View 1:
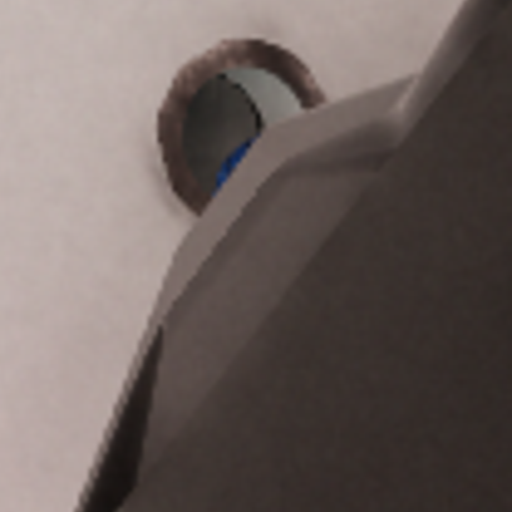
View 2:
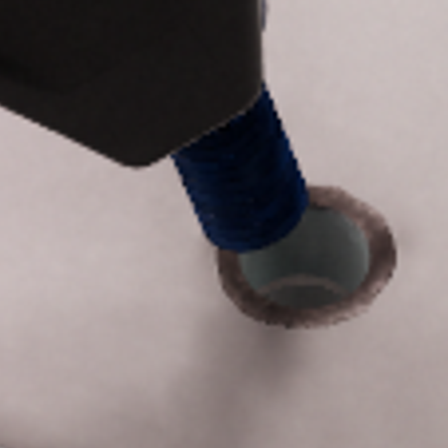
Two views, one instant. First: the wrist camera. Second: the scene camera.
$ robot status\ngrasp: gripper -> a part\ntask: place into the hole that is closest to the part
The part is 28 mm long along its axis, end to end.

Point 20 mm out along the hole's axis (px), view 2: (309, 86)
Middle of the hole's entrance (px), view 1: (247, 136)

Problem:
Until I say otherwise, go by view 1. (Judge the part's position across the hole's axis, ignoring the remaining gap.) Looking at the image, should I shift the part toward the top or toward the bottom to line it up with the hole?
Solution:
Shift it toward the top of the image.

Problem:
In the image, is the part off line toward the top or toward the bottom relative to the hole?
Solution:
Toward the bottom
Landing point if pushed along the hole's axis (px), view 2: (254, 263)

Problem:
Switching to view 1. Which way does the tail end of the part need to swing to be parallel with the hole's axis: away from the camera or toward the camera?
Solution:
Away

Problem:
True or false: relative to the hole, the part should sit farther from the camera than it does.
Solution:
True

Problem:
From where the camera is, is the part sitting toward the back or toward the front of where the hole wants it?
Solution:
front
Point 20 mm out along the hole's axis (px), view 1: (367, 131)
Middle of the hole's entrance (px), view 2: (304, 255)

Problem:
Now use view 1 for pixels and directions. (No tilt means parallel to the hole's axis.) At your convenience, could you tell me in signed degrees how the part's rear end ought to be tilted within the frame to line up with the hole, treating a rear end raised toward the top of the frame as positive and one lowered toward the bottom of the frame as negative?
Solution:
+12°
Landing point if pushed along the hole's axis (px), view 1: (236, 190)
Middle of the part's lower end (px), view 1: (273, 190)
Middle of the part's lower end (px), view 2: (255, 209)
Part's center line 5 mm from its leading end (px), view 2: (237, 165)
